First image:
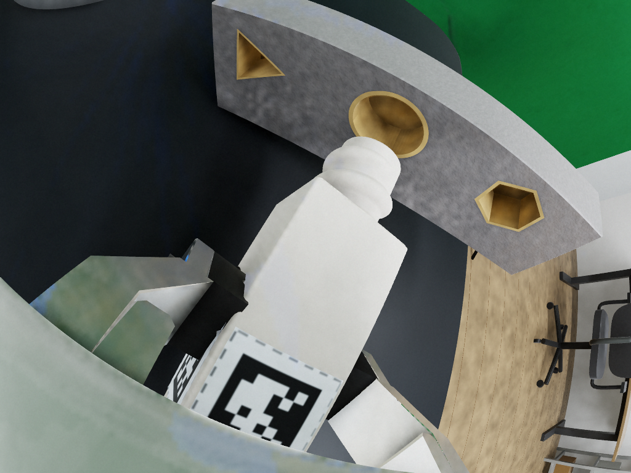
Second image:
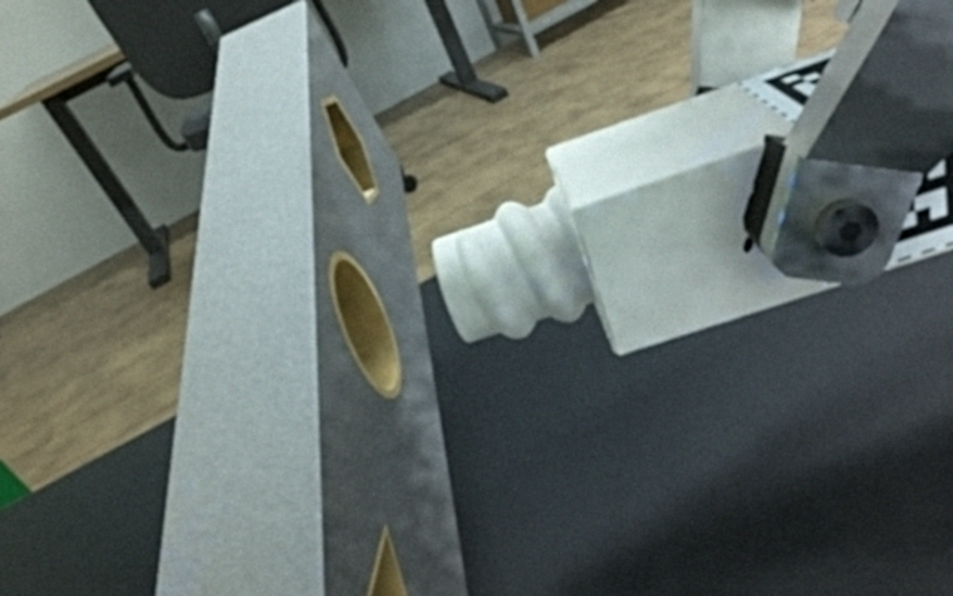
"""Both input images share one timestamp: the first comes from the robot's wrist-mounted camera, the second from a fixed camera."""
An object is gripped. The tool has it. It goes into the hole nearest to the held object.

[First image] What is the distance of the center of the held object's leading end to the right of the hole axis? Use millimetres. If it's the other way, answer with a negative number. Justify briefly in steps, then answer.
Leading end at [371, 159], hole at [387, 126]
Gap along the axis ≈ 16.9 mm
Pushed straight in, it lands at [387, 128]
Its miss has a component of 1.2 px to the right
Scale that way ≈ 2.87 px/mm
Offset = 1.2 / 2.87 = 0.4 mm
So: 0.4
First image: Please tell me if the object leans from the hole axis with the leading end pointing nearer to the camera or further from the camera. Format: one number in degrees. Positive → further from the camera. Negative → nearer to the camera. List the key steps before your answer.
If it were straight, the object would be seen about 49° from end-on
It's seen about 53° from end-on
Its back end leans 53 - 49 = 4° further from the camera, so its leading end points nearer to the camera
So: -4
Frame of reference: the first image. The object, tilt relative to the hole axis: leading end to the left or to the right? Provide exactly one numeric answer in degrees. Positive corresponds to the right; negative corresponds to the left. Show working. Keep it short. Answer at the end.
Leading end at [371, 159]
50 mm back along its center line: [293, 302]
If it were straight, that would be at [294, 300]
The difference has a component of 0.1 px to the right
At about 4.02 px/mm, that's 0.1 / 4.02 = 0.0 mm
Its back end leans asin(0.0 / 50) = 0° that way
So: 0
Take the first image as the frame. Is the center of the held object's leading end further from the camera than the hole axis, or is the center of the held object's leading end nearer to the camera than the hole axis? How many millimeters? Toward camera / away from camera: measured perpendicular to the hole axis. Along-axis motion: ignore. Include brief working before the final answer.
The first image: leading end at [371, 159], hole at [387, 126]
The second image: leading end at [450, 292], hole at [367, 324]
Let g be the gap along the axis, d the offset away from the first image's camera, and s the offset to the right in the first image
s ≈ 0.4 mm
In the first image it looks 11.6 mm out along the axis: 0.67 g + 0.75 d = 11.6
In the second image it looks 16.3 mm out along the axis: 0.96 g + 0.22 d + 0.2 s = 16.3
Solving: g = 16.8 mm, d = 0.5 mm
So: 0.5 mm further
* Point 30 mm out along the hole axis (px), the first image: [354, 187]
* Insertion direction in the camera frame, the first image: [0.45, -0.80, 0.40]
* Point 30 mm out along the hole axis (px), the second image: [515, 266]
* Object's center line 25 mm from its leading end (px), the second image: [578, 249]
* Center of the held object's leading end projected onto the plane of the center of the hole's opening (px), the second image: [368, 323]
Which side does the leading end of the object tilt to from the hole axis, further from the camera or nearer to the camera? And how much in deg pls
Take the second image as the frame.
3° nearer
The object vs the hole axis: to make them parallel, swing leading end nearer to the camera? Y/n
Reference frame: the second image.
No
